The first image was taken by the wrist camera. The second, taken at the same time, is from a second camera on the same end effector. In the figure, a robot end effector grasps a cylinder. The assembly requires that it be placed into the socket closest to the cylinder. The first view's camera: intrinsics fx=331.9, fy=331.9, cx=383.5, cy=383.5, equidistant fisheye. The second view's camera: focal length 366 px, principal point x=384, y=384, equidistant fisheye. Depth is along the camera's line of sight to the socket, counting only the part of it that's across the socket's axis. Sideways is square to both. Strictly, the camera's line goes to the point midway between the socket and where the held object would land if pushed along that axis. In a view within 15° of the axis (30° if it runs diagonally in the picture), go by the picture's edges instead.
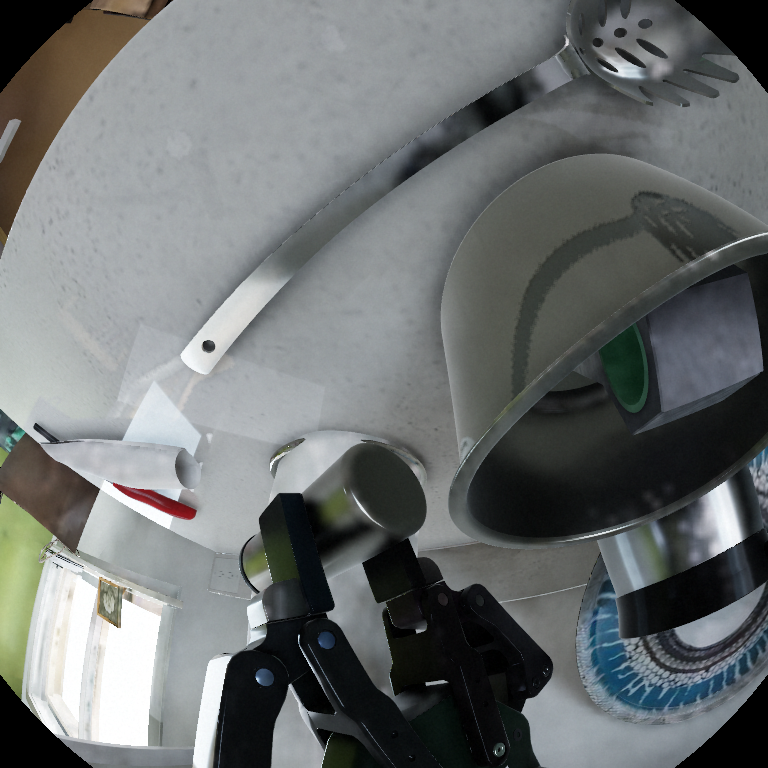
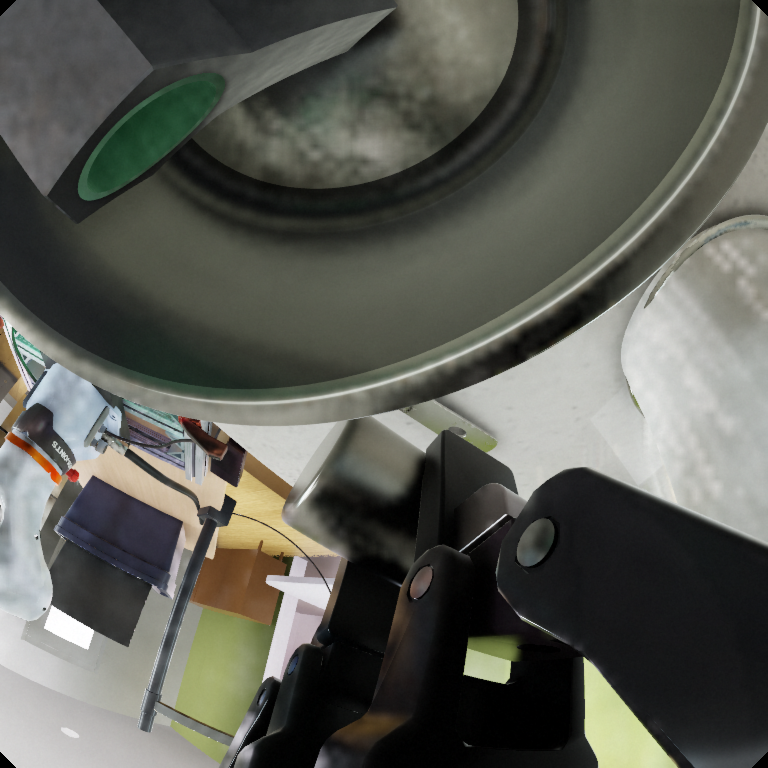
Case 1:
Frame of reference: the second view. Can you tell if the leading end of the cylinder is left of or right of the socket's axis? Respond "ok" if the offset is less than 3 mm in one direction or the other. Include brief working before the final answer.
Leading end at x=315, y=460, socket at x=151, y=137
Gap along the axis ≈ 78.5 mm
Pushed straight in, it lands at x=52, y=186
Its miss has a component of 107.9 px left
Scale that way ≈ 5.12 px/mm
Offset = 107.9 / 5.12 = 21.1 mm
Answer: Left
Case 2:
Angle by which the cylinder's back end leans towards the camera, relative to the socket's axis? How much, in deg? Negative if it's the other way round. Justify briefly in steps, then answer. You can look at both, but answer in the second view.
If it were straight, the cylinder would be seen about 124° from end-on
It's seen about 96° from end-on
Its back end leans 124 - 96 = 28° towards the camera, so its leading end points away from the camera
Answer: 28
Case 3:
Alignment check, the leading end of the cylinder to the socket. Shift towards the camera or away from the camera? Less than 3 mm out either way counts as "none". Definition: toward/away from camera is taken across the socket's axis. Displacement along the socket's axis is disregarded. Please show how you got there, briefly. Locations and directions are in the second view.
The second view: leading end at x=315, y=460, socket at x=151, y=137
The first view: leading end at x=390, y=485, socket at x=618, y=351
Let g be the gap along the axis, d the offset away from the second view's camera, and s the offset to the right in the second view
s ≈ -21.1 mm
In the second view it looks 66.7 mm out along the axis: 0.94 g + 0.34 d + 0.04 s = 66.7
In the first view it looks 19.6 mm across the axis (down is positive): -1.0 d - 0.06 s = 19.6
Solving: g = 78.5 mm, d = -18.3 mm
Answer: Away
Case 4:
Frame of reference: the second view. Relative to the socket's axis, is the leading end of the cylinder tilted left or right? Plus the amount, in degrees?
11° left
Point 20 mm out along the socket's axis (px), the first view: x=564, y=367
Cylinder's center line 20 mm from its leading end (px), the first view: x=350, y=514
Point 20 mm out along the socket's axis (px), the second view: x=201, y=198
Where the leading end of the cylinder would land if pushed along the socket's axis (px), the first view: x=658, y=415
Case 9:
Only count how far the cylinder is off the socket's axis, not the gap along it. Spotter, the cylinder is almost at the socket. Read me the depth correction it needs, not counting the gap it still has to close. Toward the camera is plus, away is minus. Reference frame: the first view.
-17.9 mm
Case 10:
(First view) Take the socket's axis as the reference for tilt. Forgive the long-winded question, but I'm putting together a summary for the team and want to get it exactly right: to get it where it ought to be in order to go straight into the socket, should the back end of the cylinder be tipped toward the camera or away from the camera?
Toward
